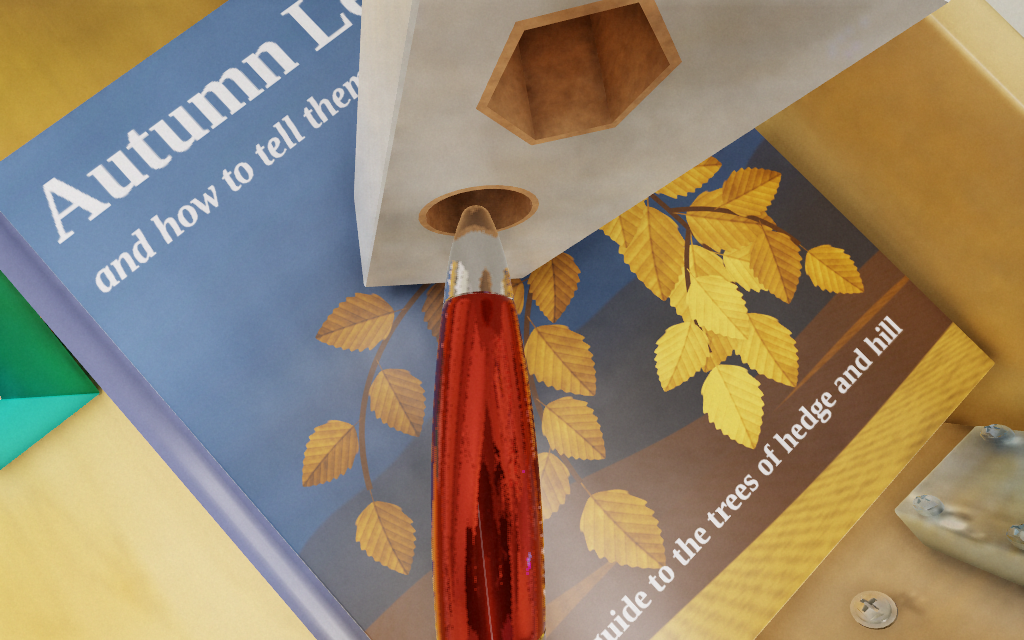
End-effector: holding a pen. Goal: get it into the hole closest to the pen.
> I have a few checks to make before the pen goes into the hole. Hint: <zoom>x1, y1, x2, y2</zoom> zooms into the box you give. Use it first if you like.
<zoom>220, 110, 600, 490</zoom>
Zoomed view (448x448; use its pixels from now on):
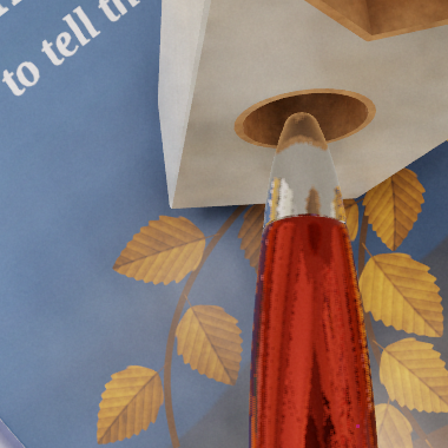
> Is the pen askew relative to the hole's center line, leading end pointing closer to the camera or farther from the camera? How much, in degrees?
11 deg farther
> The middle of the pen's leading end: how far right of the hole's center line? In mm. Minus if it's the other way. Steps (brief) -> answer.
Leading end at [301, 119], hole at [306, 122]
Gap along the axis ≈ 0.6 mm
Pushed straight in, it lands at [300, 115]
Its miss has a component of 4.2 px left
Scale that way ≈ 7.62 px/mm
Offset = 4.2 / 7.62 = 0.6 mm
=> -0.6
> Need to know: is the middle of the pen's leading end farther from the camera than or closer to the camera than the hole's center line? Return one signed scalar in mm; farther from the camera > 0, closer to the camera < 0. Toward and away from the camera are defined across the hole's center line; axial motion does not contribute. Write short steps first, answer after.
Leading end at [301, 119], hole at [306, 122]
Gap along the axis ≈ 0.6 mm
Pushed straight in, it lands at [300, 115]
Its miss has a component of 8.1 px closer to the camera
Scale that way ≈ 3.09 px/mm
Offset = 8.1 / 3.09 = 2.6 mm
=> -2.6
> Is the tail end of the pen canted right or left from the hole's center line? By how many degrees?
6 deg left
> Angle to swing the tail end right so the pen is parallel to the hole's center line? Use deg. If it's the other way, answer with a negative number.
+6
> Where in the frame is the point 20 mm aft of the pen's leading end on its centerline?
[307, 270]
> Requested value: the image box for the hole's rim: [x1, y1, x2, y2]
[242, 92, 367, 146]
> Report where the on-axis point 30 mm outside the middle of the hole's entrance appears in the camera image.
[340, 347]
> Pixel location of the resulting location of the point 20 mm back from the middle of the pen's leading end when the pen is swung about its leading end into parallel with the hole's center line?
[324, 273]
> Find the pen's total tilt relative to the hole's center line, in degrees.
12
